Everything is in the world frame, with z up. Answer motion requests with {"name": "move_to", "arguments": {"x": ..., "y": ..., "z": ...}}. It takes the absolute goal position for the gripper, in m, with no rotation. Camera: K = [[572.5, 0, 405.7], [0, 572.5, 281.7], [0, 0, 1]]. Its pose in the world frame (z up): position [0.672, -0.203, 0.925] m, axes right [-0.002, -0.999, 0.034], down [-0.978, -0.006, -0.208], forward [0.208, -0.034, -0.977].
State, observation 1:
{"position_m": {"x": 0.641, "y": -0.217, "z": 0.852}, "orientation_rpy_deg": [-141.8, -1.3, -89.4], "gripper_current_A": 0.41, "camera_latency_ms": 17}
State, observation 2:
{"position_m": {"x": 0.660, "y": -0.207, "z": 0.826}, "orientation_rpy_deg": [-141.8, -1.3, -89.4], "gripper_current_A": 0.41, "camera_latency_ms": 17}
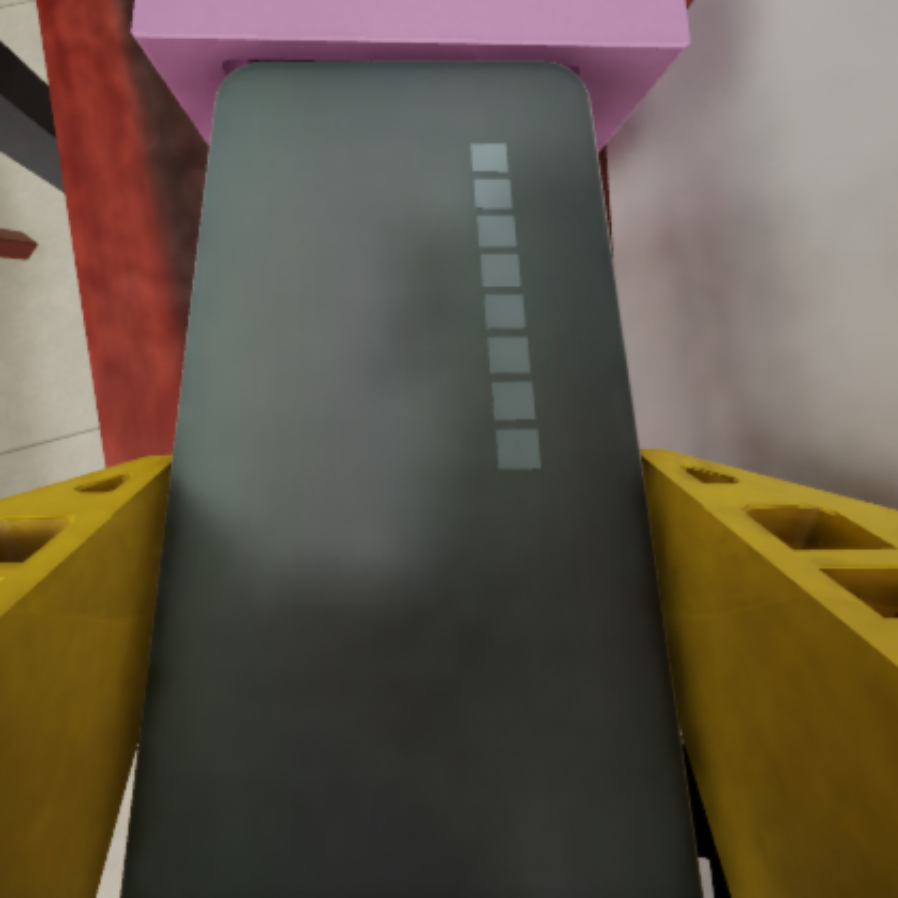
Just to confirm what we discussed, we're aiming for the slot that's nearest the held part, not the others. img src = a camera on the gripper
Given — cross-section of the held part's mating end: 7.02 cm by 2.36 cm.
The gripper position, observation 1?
{"x": 0.641, "y": -0.217, "z": 0.852}
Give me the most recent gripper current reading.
0.41 A
